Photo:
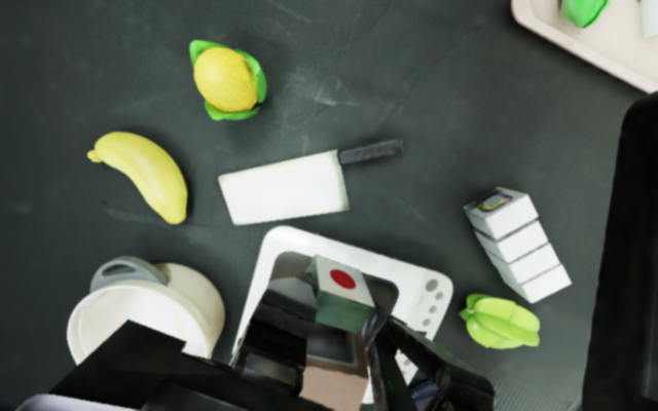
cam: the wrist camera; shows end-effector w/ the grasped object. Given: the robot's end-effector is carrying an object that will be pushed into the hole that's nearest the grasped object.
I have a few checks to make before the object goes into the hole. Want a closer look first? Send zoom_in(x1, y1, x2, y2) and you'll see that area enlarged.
zoom_in(220, 211, 420, 411)
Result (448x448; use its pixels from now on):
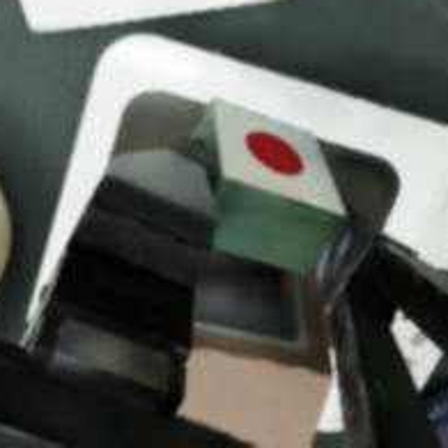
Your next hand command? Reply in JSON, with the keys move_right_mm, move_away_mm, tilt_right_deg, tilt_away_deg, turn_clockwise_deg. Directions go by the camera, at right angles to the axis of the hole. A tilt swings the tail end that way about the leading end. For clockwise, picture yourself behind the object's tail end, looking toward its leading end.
{"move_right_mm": 4.5, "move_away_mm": 9.1, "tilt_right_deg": -13, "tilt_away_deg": 1, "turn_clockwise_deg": 9}
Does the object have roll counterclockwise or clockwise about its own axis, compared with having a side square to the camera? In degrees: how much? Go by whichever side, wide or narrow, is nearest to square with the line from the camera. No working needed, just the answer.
27° counterclockwise
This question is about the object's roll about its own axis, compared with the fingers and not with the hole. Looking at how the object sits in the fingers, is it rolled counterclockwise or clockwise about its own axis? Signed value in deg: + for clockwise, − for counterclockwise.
-9
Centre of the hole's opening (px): (236, 280)
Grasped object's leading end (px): (240, 210)
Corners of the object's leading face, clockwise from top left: (181, 151), (284, 185), (310, 279), (184, 243)
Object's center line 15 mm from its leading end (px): (264, 171)
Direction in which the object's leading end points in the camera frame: [-0.44, 0.86, 0.26]
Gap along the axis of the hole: 30.6 mm
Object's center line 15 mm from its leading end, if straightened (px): (253, 165)
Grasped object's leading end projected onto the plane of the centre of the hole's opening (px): (217, 295)
